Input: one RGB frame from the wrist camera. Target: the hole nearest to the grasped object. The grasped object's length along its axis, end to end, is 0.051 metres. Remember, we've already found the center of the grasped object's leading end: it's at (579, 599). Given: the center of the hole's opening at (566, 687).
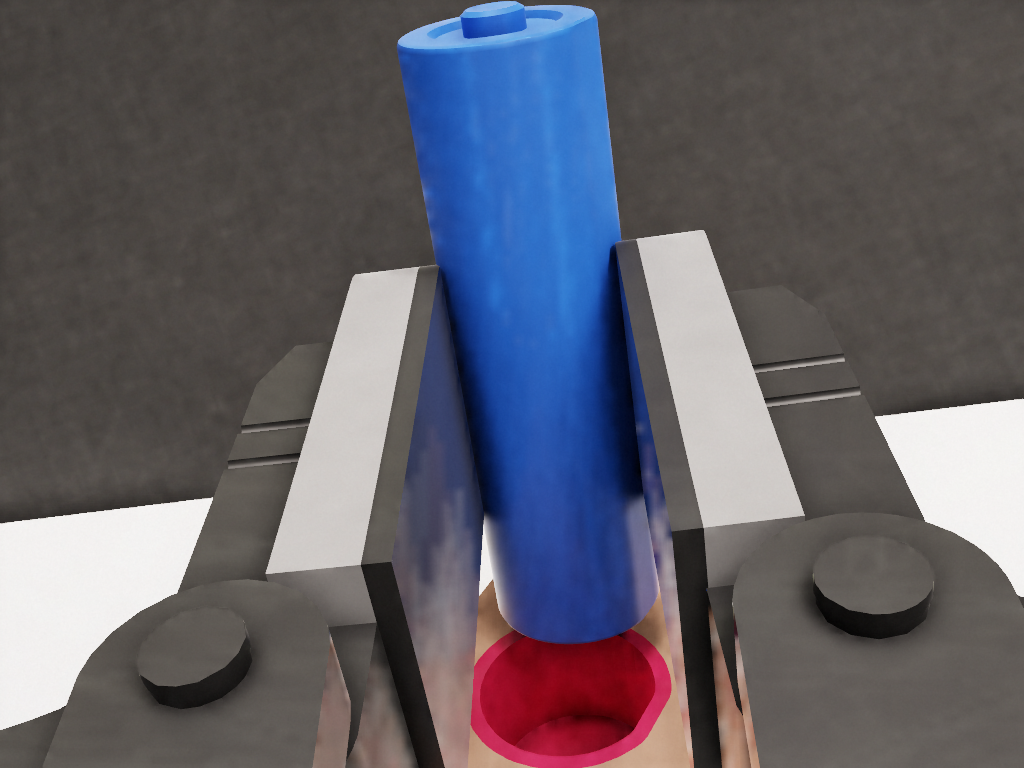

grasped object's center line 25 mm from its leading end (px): (541, 342)
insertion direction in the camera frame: [0.14, 0.84, 0.52]
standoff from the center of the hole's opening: 4.0 mm
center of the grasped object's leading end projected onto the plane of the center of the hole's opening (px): (583, 632)
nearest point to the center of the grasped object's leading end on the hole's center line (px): (561, 653)
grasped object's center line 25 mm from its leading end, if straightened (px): (543, 357)
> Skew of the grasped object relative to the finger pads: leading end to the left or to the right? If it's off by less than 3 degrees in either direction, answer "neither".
neither
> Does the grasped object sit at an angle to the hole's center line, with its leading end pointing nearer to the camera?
yes
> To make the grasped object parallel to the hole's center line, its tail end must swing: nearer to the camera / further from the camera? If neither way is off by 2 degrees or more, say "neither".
nearer
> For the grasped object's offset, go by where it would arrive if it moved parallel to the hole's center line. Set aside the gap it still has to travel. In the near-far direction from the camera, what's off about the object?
It's too far from the camera.
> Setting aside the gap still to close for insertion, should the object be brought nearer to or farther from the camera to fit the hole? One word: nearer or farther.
nearer
